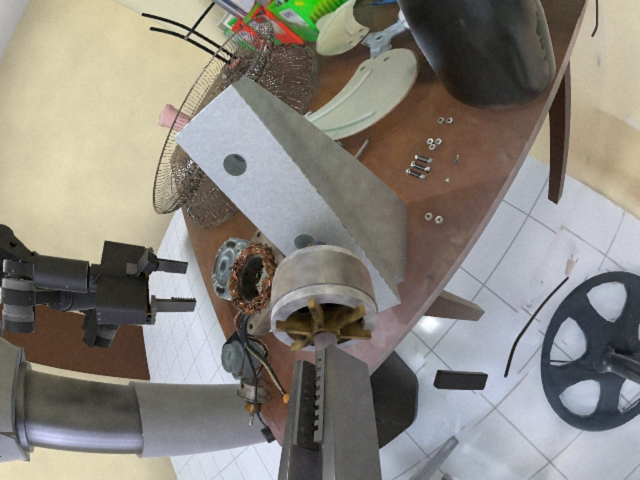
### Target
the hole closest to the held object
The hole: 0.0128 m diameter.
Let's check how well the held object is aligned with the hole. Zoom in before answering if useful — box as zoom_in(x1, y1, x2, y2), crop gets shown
zoom_in(260, 190, 360, 290)
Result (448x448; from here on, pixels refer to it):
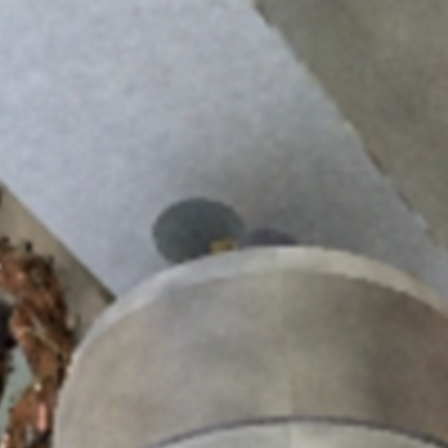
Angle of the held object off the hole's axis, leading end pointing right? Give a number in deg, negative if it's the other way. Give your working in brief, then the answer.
Leading end at (266, 257)
30 mm back along its center line: (276, 423)
If it were straight, that would be at (267, 422)
The difference has a component of 9.2 px right
At about 8.42 px/mm, that's 9.2 / 8.42 = 1.1 mm
Its tail end leans asin(1.1 / 30) = 2° that way, so its leading end points left
=> -2
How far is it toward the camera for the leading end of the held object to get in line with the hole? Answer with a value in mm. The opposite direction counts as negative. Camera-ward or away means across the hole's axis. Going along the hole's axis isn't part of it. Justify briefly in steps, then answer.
Leading end at (266, 257), hole at (199, 235)
Gap along the axis ≈ 2.5 mm
Pushed straight in, it lands at (266, 245)
Its miss has a component of 8.5 px away from the camera
Scale that way ≈ 5.56 px/mm
Offset = 8.5 / 5.56 = 1.5 mm
=> 1.5
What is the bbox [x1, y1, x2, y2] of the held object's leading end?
[229, 229, 302, 284]
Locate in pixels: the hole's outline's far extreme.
(199, 271)
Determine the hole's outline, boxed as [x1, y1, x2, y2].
[152, 197, 247, 271]
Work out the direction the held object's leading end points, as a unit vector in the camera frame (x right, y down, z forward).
[-0.04, -0.64, 0.77]
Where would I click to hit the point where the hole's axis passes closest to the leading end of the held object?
(199, 247)
